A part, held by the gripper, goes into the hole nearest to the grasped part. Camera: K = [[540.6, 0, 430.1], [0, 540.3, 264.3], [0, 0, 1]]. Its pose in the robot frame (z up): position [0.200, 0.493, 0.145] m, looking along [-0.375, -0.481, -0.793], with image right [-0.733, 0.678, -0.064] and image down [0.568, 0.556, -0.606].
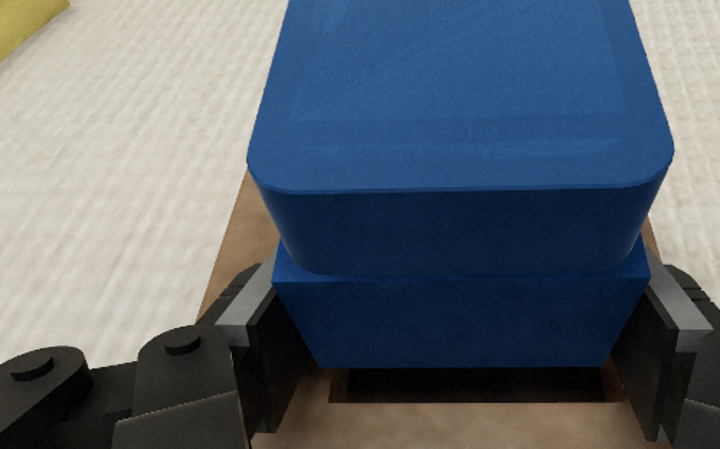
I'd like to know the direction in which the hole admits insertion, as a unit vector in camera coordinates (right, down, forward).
[0.06, 0.61, 0.79]

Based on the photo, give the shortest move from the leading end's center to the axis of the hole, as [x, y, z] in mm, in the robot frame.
[2.7, 7.3, 0.0]

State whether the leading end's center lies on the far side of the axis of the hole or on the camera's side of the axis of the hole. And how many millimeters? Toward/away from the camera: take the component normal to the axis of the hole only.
far side, 7 mm

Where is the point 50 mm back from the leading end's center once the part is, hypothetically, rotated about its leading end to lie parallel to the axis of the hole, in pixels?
[451, 76]

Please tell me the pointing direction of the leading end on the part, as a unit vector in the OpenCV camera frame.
[0.05, 0.54, 0.84]

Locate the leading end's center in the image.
[458, 250]

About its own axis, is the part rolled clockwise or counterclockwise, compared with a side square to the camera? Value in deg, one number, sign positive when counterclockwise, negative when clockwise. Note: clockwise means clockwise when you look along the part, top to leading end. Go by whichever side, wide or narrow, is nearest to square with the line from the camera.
0

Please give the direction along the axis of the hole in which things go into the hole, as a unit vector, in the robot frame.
[0.00, 0.00, -1.00]

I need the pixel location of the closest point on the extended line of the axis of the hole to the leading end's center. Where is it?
[471, 273]

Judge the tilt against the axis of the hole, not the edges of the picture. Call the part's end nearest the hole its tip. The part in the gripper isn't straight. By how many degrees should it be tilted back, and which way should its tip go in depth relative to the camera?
4°, tip toward the camera

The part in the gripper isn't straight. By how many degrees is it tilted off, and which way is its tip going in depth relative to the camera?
4°, tip away from the camera

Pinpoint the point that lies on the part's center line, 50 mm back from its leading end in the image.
[456, 89]

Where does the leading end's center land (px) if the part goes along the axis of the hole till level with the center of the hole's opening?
[458, 259]

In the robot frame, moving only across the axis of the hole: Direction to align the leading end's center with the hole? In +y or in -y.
+y

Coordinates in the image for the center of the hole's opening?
[471, 282]

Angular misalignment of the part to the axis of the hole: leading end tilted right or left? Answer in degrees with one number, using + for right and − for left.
-1

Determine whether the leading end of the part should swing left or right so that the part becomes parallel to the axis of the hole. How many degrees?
right, 1°
